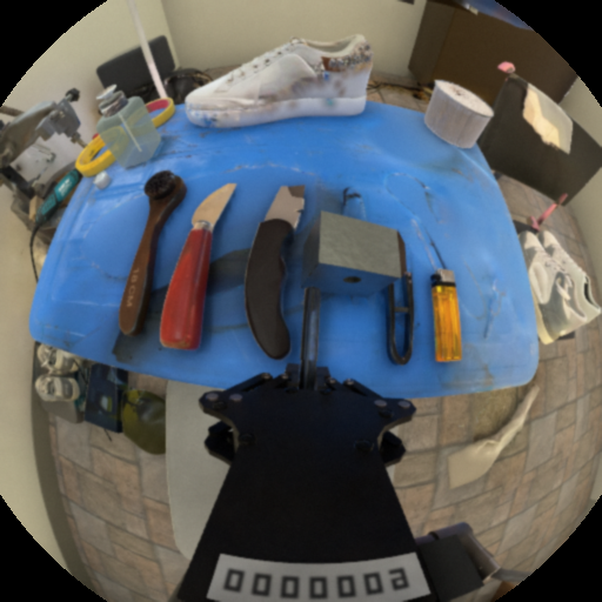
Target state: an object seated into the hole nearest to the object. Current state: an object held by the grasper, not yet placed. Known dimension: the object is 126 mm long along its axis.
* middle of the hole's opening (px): x=352, y=279
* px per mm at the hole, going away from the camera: 0.6
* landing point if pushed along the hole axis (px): x=313, y=280
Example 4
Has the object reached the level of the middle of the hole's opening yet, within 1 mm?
no
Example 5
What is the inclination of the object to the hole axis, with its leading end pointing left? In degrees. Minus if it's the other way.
0
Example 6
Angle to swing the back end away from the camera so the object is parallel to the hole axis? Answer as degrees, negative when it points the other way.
0
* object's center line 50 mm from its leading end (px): x=307, y=361
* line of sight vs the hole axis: 68°
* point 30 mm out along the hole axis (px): x=351, y=323
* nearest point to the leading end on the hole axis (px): x=352, y=287
